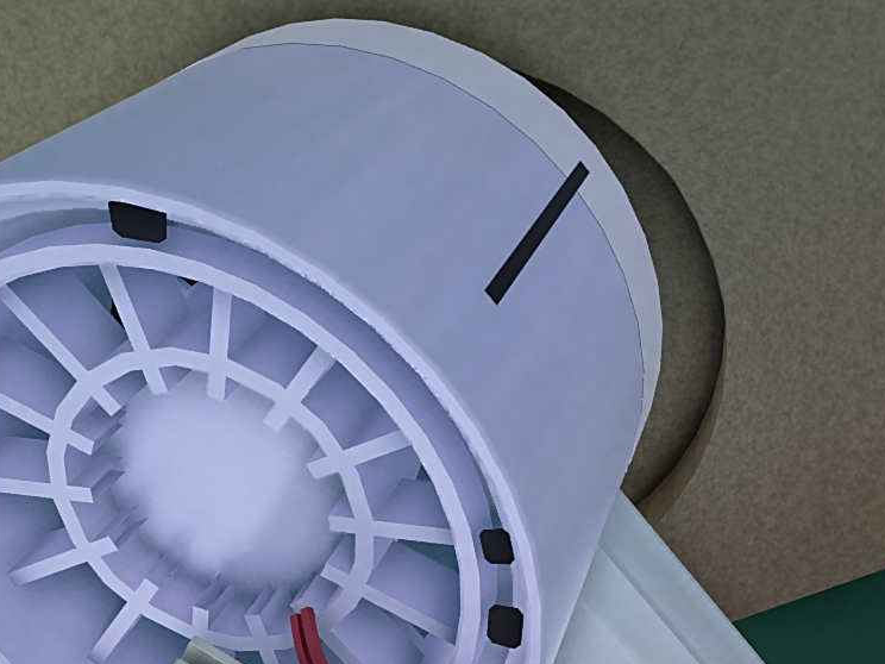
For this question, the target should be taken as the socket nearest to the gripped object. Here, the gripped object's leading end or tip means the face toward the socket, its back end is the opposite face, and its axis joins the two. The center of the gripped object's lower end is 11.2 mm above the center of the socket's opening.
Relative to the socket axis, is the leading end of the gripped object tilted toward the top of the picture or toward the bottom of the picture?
up
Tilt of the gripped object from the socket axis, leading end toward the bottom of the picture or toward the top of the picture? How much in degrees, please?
9 degrees up
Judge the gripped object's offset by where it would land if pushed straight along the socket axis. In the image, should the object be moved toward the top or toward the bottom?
Bottom
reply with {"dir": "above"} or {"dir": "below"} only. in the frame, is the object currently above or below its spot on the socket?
{"dir": "above"}
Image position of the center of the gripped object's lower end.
(386, 305)
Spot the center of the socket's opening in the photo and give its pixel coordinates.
(442, 351)
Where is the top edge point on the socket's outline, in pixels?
(435, 57)
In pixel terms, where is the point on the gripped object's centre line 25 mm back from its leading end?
(299, 405)
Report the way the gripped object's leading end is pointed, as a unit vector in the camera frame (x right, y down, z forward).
[0.24, -0.48, 0.84]
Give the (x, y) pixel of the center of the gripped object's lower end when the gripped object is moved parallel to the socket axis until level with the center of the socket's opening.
(407, 283)
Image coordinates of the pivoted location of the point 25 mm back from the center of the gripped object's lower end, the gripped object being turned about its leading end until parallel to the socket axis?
(327, 368)
